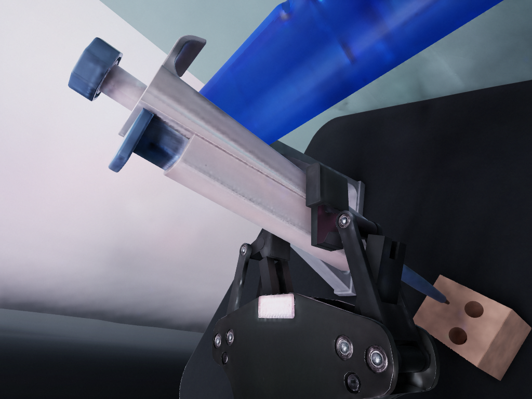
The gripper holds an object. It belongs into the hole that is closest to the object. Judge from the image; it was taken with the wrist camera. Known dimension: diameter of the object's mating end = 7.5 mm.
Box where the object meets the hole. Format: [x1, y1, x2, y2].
[410, 270, 510, 370]
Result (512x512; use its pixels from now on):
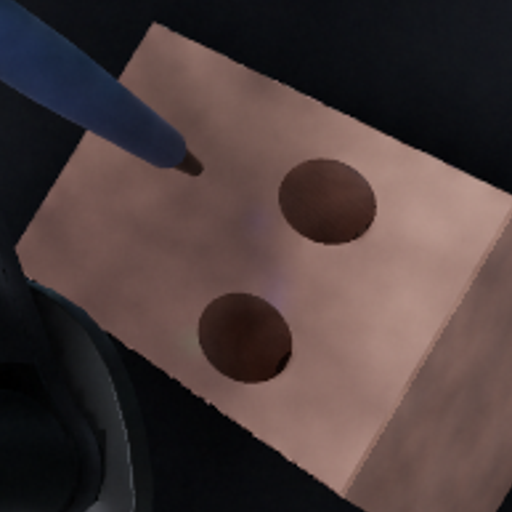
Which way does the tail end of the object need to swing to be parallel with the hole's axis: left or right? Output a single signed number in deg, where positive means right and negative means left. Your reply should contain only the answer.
+1
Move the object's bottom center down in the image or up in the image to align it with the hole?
up
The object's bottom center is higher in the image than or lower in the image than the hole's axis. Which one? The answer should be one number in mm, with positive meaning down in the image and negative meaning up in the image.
+2.5
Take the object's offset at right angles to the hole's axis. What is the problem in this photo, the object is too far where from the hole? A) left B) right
A
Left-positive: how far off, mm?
7.5 mm
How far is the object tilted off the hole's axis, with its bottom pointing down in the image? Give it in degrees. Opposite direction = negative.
-1
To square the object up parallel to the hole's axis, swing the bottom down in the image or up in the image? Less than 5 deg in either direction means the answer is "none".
none
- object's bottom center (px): [193, 167]
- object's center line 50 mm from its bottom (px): [7, 41]
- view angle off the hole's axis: 24 deg
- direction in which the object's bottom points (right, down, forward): [0.74, 0.47, 0.47]
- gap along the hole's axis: 29.6 mm
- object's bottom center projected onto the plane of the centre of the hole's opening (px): [282, 235]
